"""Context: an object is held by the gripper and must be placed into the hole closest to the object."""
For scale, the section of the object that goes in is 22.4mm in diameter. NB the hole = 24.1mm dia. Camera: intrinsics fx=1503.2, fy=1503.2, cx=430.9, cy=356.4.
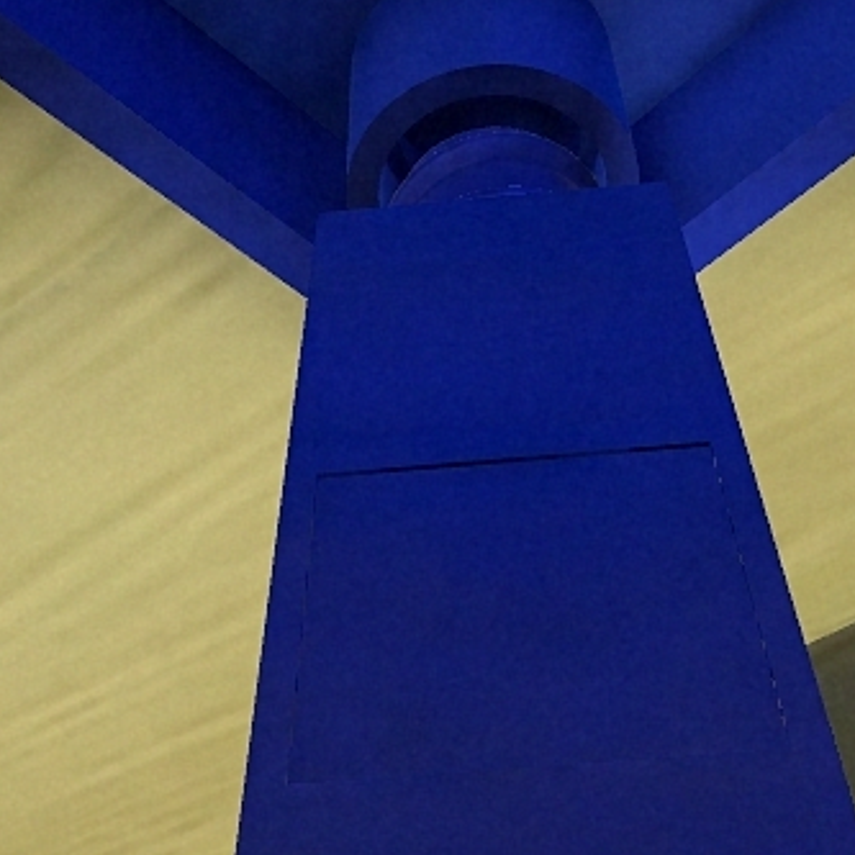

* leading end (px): [495, 214]
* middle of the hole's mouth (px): [492, 194]
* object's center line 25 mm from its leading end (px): [505, 345]
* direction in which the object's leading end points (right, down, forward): [0.00, -0.55, 0.84]
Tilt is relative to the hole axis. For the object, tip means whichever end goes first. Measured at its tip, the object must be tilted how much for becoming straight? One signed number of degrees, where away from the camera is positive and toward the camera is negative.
-7°
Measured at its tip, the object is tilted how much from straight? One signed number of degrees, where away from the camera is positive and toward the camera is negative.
+7°
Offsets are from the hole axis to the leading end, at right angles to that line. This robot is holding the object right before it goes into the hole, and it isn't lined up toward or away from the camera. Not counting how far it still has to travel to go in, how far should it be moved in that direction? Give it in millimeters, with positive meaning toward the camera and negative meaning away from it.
-2.2 mm
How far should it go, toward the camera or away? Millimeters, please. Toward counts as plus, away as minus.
-2.2 mm
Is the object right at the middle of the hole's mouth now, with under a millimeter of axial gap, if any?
no
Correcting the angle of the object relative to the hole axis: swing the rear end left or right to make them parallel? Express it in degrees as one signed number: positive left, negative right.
0
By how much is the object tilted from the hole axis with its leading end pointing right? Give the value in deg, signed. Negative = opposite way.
0
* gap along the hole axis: 7.0 mm
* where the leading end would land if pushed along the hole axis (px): [491, 177]
